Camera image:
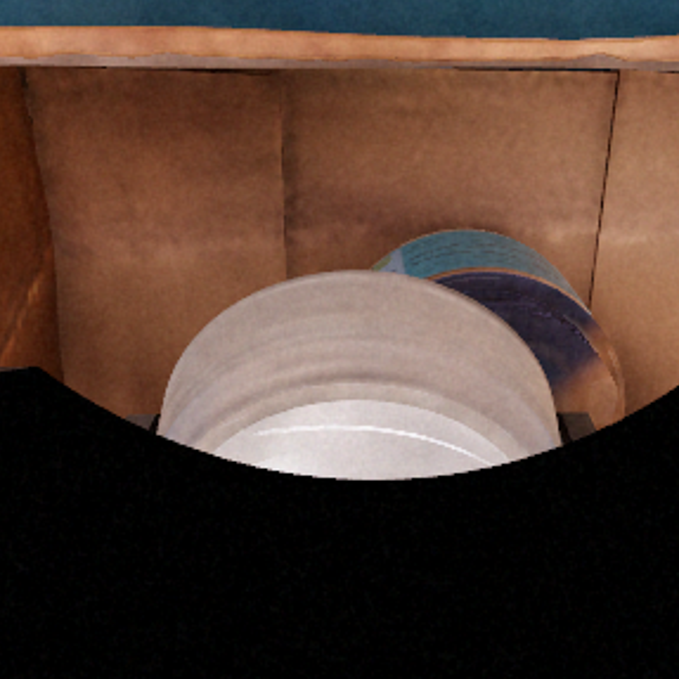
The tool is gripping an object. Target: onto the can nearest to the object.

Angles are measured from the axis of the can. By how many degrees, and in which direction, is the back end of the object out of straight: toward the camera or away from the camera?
14°, away from the camera
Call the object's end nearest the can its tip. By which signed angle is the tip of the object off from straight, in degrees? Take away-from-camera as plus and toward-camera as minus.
-14°
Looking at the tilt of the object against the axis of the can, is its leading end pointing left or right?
right
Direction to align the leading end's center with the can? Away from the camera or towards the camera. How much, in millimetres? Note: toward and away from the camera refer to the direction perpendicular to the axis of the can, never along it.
20.5 mm away
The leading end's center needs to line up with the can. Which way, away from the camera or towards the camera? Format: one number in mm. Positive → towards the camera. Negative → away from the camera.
-20.5
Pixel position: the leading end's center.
(361, 442)
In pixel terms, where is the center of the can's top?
(487, 445)
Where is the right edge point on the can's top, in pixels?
(626, 421)
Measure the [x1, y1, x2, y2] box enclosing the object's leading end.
[162, 269, 555, 574]
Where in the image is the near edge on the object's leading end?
(316, 272)
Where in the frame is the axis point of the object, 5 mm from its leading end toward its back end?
(360, 460)
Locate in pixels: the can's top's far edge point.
(504, 562)
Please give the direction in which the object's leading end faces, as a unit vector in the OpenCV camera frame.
[-0.04, -0.67, 0.74]
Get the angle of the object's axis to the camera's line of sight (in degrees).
40
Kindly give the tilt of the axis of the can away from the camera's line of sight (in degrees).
26
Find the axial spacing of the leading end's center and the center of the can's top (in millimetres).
31.5
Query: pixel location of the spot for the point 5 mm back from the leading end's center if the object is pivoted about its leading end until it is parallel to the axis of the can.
(361, 454)
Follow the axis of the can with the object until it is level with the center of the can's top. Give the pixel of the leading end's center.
(359, 380)
